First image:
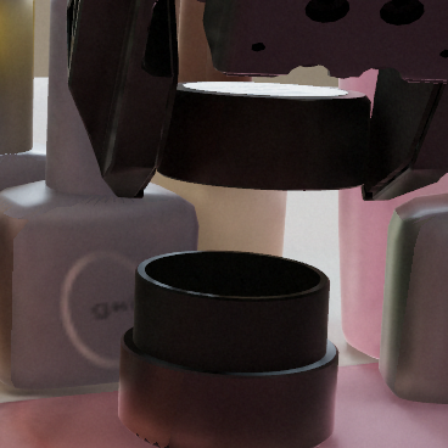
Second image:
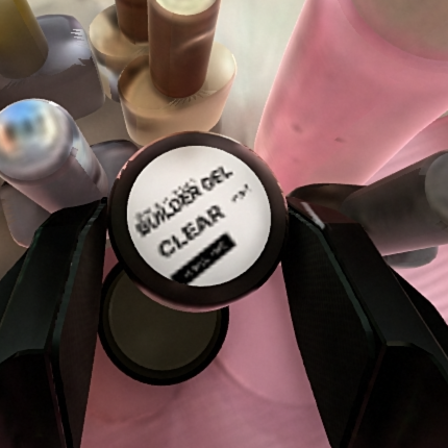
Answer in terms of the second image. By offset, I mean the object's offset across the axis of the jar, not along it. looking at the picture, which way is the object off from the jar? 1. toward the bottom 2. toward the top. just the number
2
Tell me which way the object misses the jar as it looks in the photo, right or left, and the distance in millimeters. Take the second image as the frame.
Right, 7.1 millimeters
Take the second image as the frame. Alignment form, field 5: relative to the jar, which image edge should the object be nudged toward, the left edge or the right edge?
Left edge
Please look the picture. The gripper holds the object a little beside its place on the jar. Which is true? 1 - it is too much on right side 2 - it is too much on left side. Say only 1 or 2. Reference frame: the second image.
1
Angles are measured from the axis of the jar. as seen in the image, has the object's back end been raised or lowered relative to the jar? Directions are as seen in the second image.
it's been raised.
